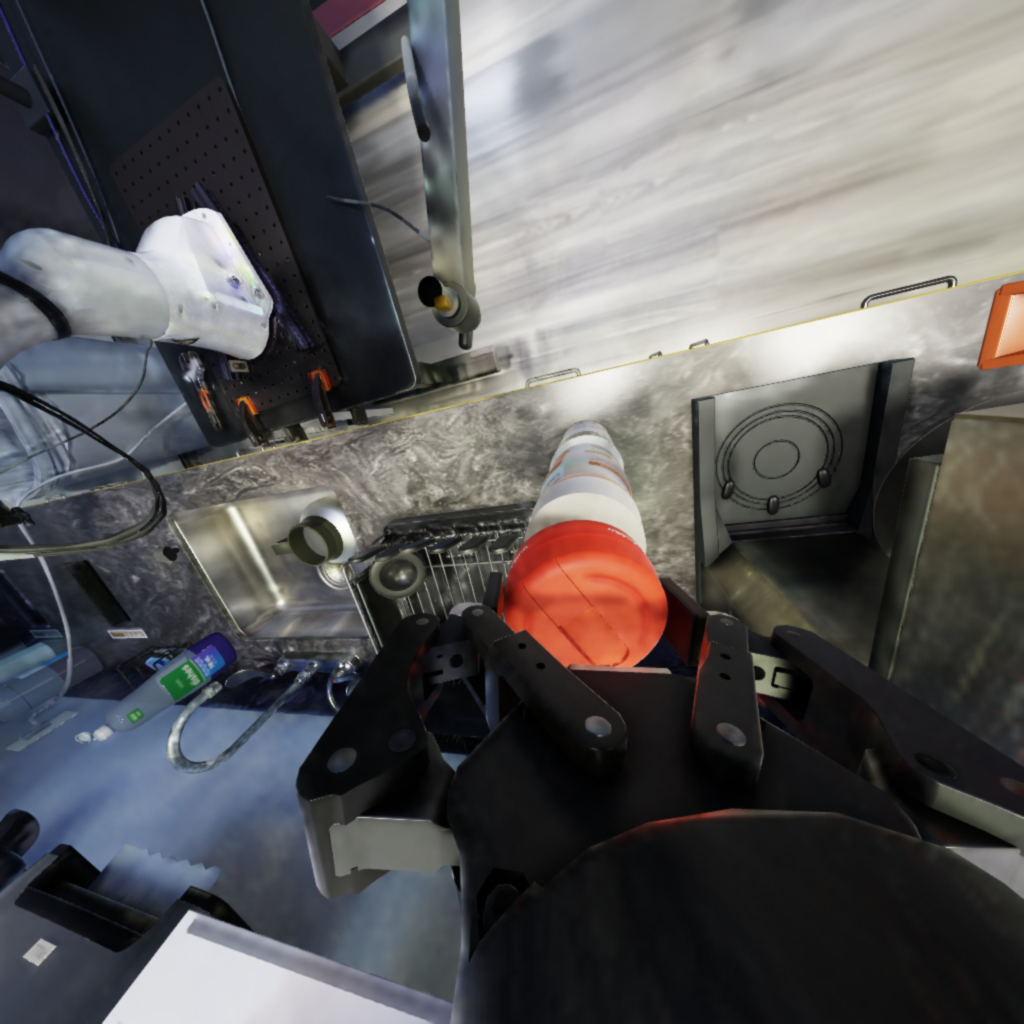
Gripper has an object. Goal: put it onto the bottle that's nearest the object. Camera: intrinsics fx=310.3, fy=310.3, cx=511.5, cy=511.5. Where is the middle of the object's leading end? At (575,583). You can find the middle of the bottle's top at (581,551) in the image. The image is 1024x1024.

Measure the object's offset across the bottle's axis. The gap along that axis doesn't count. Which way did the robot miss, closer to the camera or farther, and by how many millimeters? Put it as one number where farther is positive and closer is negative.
+12.8 mm
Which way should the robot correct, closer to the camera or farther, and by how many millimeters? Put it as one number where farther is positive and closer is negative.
-12.8 mm
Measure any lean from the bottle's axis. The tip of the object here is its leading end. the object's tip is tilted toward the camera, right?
yes
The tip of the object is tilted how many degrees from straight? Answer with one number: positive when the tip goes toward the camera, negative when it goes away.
+3°
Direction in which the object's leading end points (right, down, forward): [0.03, -0.41, 0.91]
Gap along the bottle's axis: 1.21 cm
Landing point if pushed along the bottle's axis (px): (576,571)
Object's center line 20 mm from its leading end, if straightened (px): (574,607)
